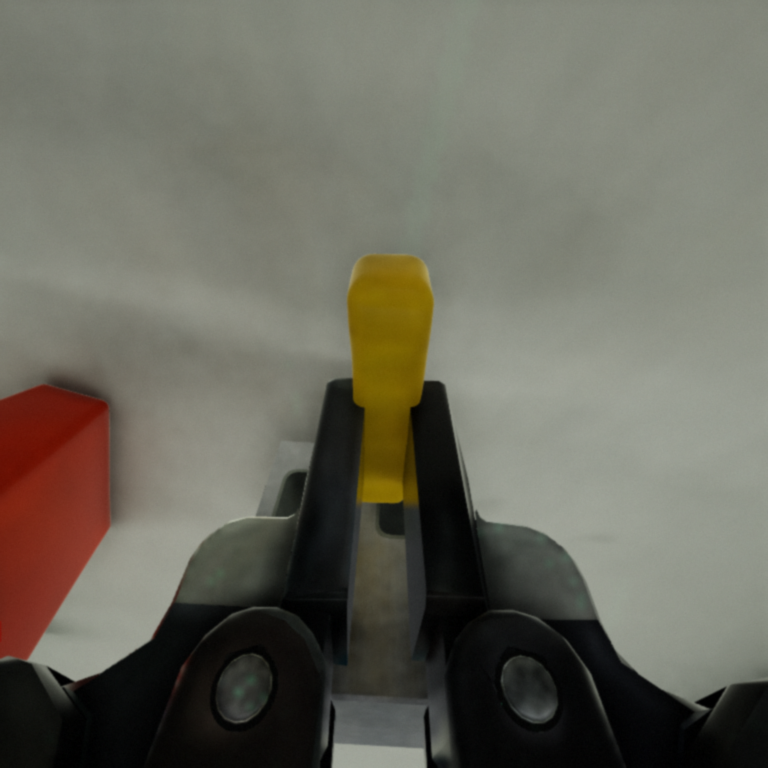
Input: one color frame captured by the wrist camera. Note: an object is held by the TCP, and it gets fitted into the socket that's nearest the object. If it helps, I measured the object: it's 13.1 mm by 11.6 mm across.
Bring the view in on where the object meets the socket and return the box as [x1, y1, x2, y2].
[180, 250, 500, 570]
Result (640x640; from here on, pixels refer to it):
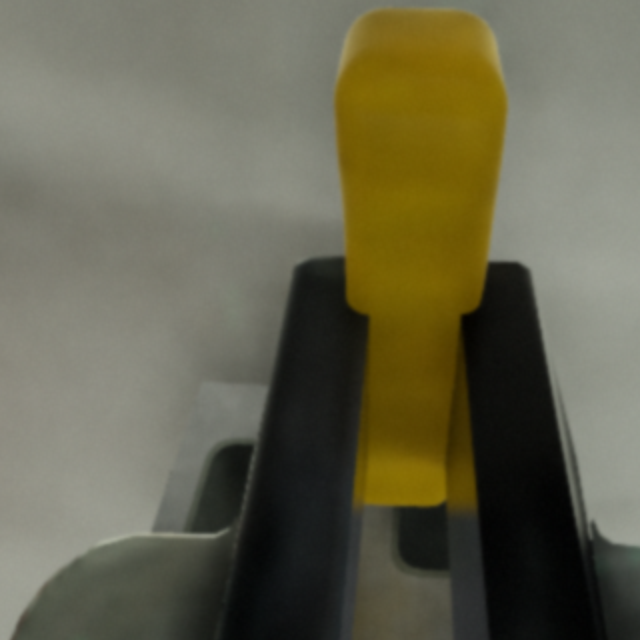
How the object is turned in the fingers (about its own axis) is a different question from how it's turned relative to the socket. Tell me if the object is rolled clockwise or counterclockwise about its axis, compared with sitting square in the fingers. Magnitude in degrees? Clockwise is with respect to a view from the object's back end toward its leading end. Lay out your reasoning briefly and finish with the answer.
Across its leading end, its midline runs from (357, 463) to (445, 468)
Square in the fingers, that would run from (357, 465) to (444, 467)
So it's rolled about 2° clockwise
Answer: clockwise, 2°
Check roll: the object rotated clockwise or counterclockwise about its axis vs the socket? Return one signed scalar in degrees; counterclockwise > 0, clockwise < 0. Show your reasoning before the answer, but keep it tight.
Across its leading end, its midline runs from (357, 463) to (445, 468)
Matched to the socket, that would run from (357, 464) to (445, 468)
So it's rolled about 0°
Answer: 0
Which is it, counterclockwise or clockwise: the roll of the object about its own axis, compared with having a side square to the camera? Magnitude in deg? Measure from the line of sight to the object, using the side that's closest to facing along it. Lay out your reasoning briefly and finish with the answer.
Across its leading end, its midline runs from (357, 463) to (445, 468)
Square to the camera, that would run from (357, 464) to (445, 468)
So it's rolled about 1° clockwise
Answer: clockwise, 1°
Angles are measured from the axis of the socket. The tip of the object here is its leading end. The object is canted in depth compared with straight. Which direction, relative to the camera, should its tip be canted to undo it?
Toward the camera
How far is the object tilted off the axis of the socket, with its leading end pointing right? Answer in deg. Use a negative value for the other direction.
0
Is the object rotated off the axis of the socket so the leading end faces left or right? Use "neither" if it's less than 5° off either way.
neither
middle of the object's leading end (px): (401, 466)
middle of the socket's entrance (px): (459, 509)
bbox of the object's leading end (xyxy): [352, 421, 445, 515]
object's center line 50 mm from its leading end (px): (418, 63)
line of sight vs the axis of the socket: 33°
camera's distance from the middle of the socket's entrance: 9.4 cm
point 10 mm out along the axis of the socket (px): (467, 459)
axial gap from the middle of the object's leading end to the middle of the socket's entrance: 8.2 mm
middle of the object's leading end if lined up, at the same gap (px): (465, 468)
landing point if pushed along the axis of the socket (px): (398, 507)
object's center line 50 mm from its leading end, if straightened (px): (429, 43)
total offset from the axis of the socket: 7.4 mm
